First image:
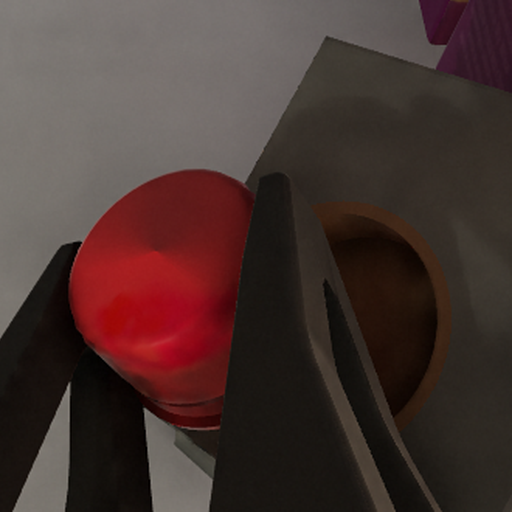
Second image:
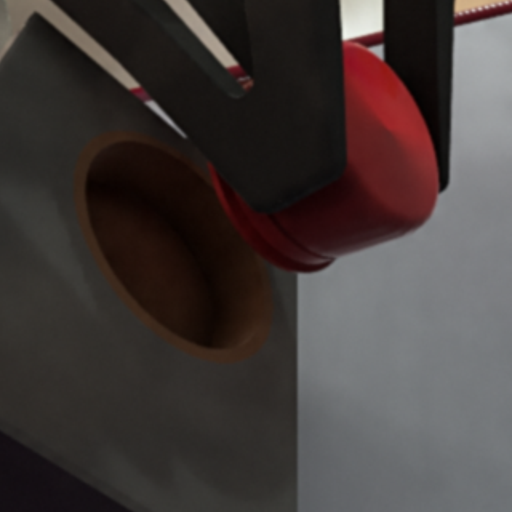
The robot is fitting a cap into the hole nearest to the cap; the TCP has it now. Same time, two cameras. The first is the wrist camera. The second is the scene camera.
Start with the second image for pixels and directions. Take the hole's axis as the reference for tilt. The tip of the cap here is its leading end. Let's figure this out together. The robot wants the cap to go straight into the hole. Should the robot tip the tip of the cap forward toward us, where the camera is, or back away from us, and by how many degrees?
Forward toward us, 11 degrees.
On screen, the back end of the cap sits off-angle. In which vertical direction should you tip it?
Up
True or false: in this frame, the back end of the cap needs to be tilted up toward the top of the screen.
True
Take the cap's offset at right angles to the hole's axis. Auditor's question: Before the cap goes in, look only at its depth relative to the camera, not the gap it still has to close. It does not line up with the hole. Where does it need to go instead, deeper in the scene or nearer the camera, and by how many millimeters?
Nearer the camera, 8.2 mm
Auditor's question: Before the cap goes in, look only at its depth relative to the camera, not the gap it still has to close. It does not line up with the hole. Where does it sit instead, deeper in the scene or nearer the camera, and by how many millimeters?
Deeper in the scene, 8.2 mm
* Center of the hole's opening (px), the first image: [321, 326]
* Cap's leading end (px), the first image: [227, 328]
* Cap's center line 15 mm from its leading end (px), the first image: [178, 275]
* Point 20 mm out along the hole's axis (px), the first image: [260, 293]
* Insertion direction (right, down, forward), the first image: [0.49, 0.32, 0.81]
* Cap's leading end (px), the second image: [276, 176]
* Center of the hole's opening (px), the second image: [181, 238]
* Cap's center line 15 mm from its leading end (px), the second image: [353, 141]
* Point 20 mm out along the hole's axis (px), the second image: [271, 170]
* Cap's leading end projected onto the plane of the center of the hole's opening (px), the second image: [205, 228]
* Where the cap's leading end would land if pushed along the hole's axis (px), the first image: [279, 351]
